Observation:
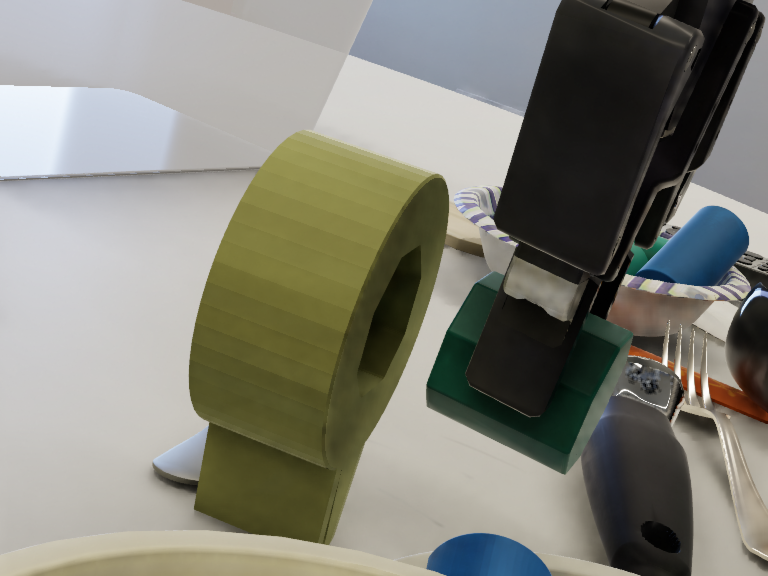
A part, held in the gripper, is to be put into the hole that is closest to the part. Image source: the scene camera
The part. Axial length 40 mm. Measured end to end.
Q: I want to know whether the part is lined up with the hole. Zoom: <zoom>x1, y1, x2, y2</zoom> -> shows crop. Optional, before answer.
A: <zoom>190, 90, 620, 520</zoom>
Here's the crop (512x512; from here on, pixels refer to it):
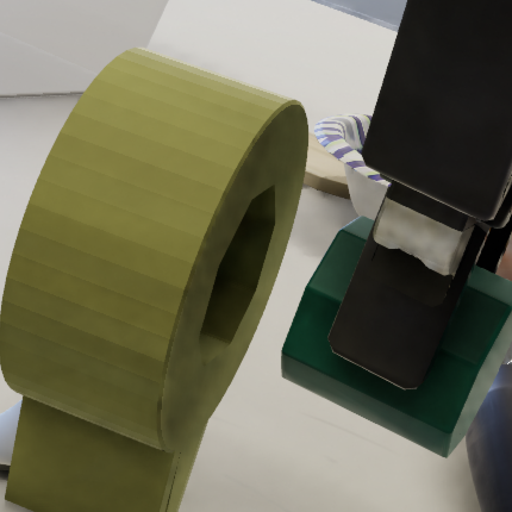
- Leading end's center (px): [318, 297]
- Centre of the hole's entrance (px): [238, 278]
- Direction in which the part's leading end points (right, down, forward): [-0.88, -0.41, 0.24]
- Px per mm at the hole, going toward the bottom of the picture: 4.5
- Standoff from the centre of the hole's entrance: 18.3 mm
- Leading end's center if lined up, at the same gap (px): [315, 306]
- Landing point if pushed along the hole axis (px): [241, 268]
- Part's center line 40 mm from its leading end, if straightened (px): [493, 362]
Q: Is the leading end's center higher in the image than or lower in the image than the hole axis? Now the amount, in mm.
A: Higher, 2.2 mm
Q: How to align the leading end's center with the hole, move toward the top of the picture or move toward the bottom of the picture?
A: Down
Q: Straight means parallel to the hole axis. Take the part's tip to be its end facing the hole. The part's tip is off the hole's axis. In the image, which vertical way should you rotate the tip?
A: Down
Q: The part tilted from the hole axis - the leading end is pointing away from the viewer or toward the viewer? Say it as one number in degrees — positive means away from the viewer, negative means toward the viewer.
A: 1
